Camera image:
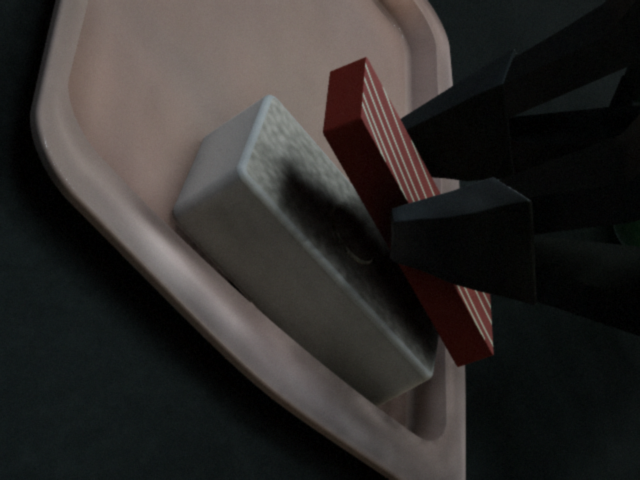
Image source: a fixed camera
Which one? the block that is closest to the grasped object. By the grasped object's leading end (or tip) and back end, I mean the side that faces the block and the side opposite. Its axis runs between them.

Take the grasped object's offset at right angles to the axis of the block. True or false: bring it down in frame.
False

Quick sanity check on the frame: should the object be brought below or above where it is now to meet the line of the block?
Above

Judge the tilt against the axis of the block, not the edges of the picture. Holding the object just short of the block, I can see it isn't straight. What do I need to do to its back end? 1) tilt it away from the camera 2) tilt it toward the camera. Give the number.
2

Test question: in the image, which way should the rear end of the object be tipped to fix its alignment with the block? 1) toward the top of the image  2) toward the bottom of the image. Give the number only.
1

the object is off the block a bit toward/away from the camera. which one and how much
toward, 1 mm

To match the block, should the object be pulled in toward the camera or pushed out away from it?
Pushed out
